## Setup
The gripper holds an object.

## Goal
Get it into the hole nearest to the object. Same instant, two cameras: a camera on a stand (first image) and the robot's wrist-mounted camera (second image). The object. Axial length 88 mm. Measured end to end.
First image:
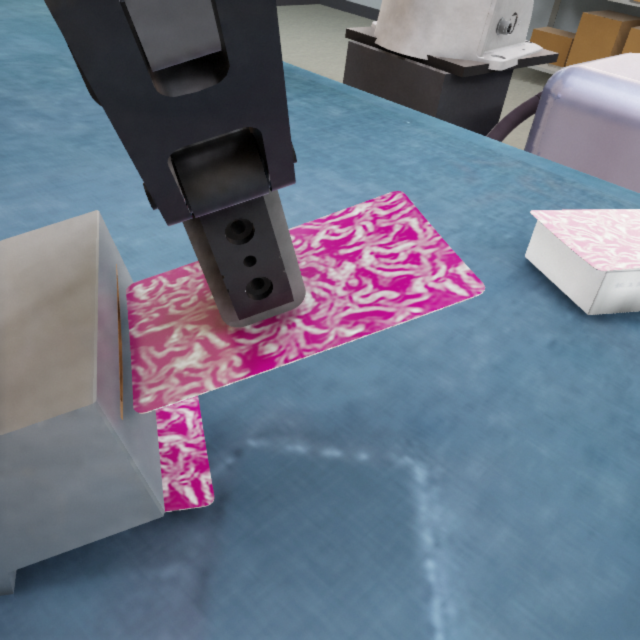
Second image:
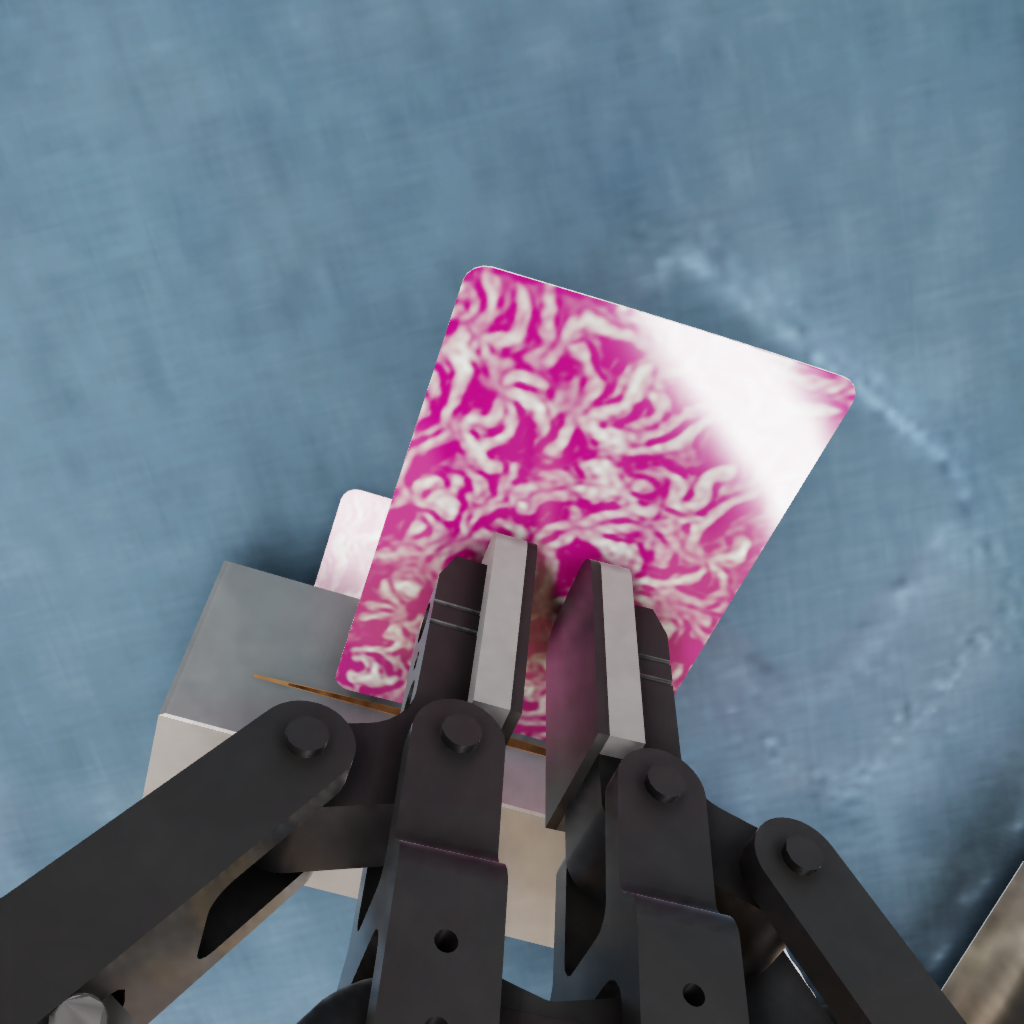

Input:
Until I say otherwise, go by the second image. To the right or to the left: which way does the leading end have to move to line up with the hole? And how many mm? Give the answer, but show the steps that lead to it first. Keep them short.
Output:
Leading end at [484, 725], hole at [443, 723]
Gap along the axis ≈ 2.6 mm
Pushed straight in, it lands at [480, 733]
Its miss has a component of 37.8 px to the right
Scale that way ≈ 5.47 px/mm
Offset = 37.8 / 5.47 = 6.9 mm
Answer: left, 6.9 mm
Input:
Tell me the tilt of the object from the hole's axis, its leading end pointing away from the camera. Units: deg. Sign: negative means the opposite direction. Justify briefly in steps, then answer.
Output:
If it were straight, the object would be seen about 43° from end-on
It's seen about 42° from end-on
Its rear end leans 43 - 42 = 1° nearer to the camera, so its leading end points further from the camera
Answer: 1
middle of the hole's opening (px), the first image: [119, 331]
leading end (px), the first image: [129, 343]
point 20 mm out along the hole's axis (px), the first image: [190, 307]
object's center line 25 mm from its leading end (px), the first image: [220, 311]
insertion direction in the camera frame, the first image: [-0.94, 0.32, -0.09]
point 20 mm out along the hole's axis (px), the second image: [475, 651]
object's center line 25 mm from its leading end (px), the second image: [527, 633]
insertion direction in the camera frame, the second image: [-0.31, 0.74, 0.60]
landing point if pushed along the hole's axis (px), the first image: [120, 346]
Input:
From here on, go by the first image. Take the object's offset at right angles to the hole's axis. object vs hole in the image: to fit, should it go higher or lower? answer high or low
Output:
high
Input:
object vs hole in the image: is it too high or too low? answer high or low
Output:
low
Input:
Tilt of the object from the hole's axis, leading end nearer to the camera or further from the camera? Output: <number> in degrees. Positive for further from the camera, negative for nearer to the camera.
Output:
0
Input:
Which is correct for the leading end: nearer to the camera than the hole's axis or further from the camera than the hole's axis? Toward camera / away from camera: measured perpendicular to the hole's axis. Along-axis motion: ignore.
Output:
nearer
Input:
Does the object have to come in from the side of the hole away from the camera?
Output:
No
